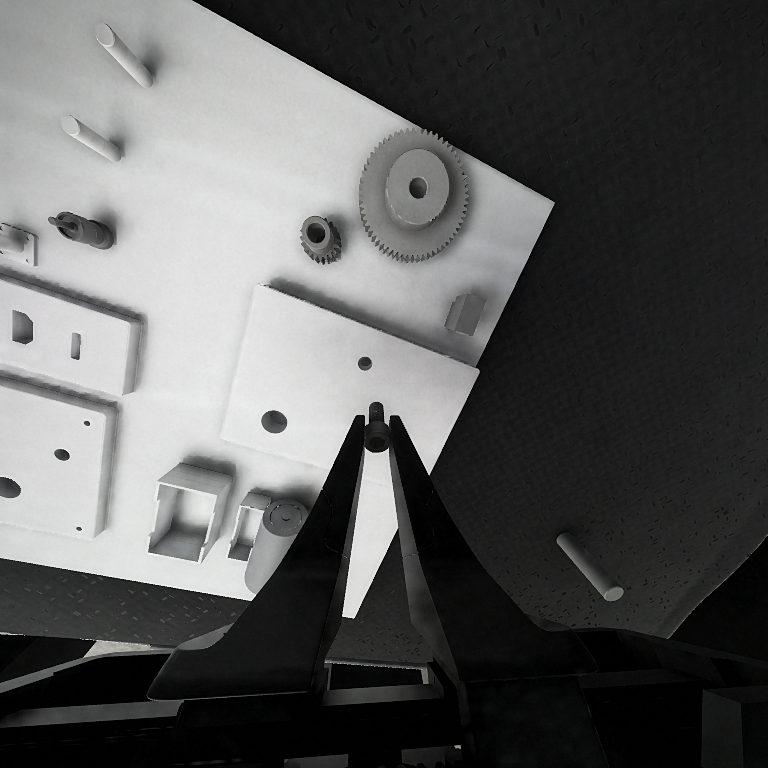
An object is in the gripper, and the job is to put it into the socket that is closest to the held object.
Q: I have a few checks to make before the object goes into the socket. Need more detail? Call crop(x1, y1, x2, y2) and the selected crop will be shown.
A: crop(300, 340, 420, 460)
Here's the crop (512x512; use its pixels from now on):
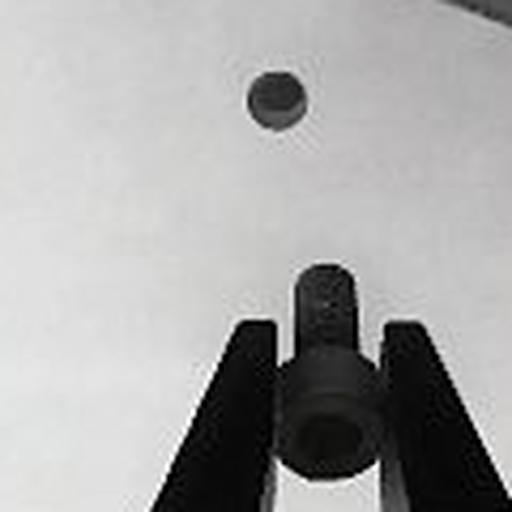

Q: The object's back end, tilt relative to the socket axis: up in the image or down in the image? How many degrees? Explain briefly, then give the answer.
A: Leading end at (325, 286)
20 mm back along its center line: (328, 387)
If it were straight, that would be at (332, 353)
The difference has a component of 36.0 px down in the image
At about 8.32 px/mm, that's 36.0 / 8.32 = 4.3 mm
Its back end leans asin(4.3 / 20) = 12° that way, so its leading end points up in the image
So: 12° down

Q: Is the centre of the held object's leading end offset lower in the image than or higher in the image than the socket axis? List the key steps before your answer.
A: Leading end at (325, 286), socket at (277, 101)
Gap along the axis ≈ 29.3 mm
Pushed straight in, it lands at (317, 218)
Its miss has a component of 118.2 px down in the image
Scale that way ≈ 6.3 px/mm
Offset = 118.2 / 6.3 = 18.8 mm
So: Lower

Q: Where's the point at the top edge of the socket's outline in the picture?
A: (277, 71)

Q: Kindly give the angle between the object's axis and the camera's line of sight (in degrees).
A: 34

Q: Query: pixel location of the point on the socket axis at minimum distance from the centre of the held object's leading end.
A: (276, 144)
